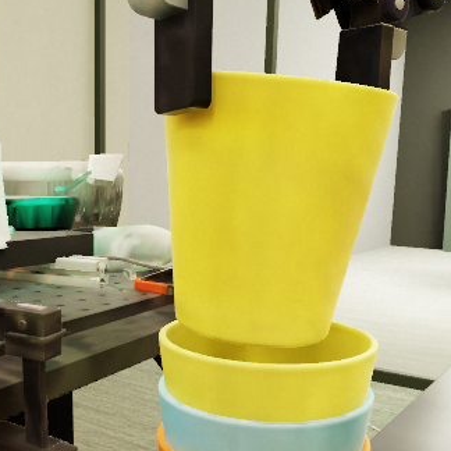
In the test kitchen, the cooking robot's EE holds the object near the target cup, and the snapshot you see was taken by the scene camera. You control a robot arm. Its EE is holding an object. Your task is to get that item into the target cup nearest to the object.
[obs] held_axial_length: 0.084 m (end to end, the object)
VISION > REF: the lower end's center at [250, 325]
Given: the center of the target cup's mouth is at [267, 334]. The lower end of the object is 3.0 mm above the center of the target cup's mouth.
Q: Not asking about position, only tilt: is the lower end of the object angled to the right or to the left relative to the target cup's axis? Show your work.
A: Lower end at [250, 325]
50 mm back along its center line: [266, 187]
If it were straight, that would be at [256, 186]
The difference has a component of 10.2 px to the right
At about 2.87 px/mm, that's 10.2 / 2.87 = 3.6 mm
Its rear end leans asin(3.6 / 50) = 4° that way, so its lower end points to the left
Answer: left
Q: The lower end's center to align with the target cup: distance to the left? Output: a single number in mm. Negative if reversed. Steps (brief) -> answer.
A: Lower end at [250, 325], target cup at [267, 334]
Gap along the axis ≈ 3.0 mm
Pushed straight in, it lands at [250, 333]
Its miss has a component of 16.6 px to the left
Scale that way ≈ 2.75 px/mm
Offset = 16.6 / 2.75 = 6.0 mm
Answer: -6.0
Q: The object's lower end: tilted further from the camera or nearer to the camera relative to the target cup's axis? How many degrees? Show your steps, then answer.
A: If it were straight, the object would be seen about 77° from end-on
It's seen about 75° from end-on
Its rear end leans 77 - 75 = 2° nearer to the camera, so its lower end points further from the camera
Answer: further, 2 deg
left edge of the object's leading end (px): [175, 316]
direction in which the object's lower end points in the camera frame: [-0.10, 0.97, 0.23]
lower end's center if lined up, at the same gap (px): [267, 326]
